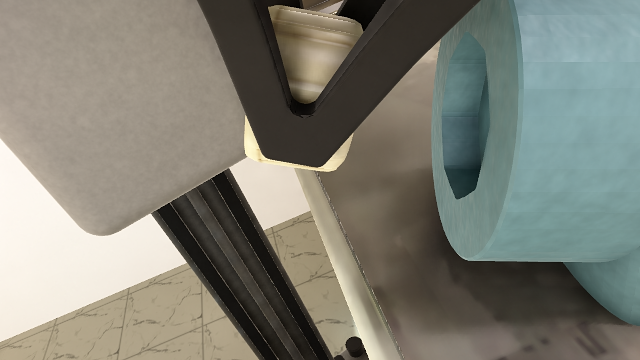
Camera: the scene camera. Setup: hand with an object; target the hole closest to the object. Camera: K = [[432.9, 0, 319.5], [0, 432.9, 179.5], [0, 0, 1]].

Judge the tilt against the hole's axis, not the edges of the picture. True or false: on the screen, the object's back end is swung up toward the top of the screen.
True

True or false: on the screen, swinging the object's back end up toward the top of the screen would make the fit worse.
True

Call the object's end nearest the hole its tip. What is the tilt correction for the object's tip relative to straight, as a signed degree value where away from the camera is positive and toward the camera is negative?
-5°

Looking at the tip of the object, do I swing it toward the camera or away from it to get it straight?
Toward

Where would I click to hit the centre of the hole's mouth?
[461, 118]

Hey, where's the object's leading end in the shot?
[352, 100]

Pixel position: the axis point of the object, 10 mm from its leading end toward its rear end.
[314, 93]

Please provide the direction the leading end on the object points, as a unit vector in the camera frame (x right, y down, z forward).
[0.99, 0.15, 0.08]

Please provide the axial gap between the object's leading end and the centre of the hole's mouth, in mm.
28.3 mm

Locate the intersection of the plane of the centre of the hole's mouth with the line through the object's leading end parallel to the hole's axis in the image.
[461, 99]

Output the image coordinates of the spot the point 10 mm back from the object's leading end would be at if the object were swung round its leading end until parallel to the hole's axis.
[314, 100]
